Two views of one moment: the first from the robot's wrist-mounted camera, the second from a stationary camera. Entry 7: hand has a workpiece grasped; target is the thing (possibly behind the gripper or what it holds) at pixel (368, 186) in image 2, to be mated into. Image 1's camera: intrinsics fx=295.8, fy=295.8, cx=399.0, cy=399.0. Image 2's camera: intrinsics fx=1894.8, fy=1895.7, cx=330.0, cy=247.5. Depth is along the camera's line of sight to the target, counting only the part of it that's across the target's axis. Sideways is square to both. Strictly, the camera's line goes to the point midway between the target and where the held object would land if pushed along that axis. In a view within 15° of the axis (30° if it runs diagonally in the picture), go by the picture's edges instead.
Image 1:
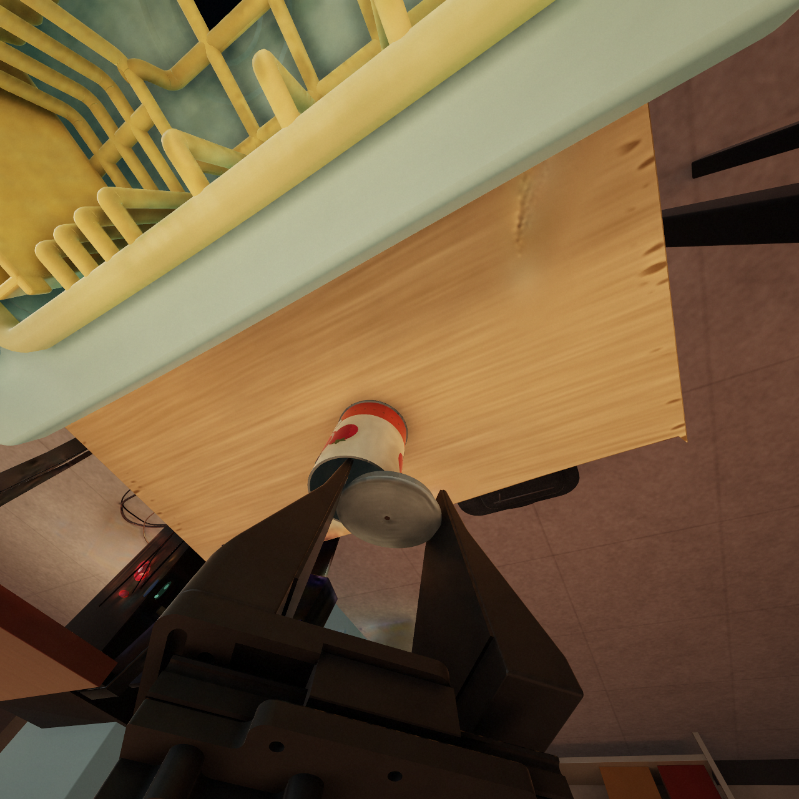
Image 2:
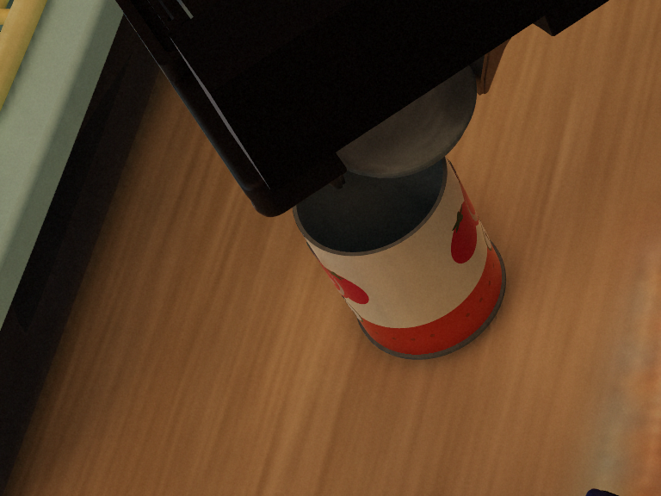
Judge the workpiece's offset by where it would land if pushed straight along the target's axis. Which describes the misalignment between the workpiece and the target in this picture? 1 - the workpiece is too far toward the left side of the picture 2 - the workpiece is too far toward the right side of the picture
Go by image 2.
2
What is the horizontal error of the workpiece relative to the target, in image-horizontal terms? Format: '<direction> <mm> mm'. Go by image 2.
right 16.5 mm
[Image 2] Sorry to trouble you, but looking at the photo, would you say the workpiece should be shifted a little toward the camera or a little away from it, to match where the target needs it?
toward
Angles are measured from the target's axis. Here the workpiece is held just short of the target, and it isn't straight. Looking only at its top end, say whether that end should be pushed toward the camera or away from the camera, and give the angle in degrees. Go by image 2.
Away from the camera, 6°
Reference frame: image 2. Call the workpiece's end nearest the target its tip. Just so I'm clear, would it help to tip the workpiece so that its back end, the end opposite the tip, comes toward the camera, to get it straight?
No
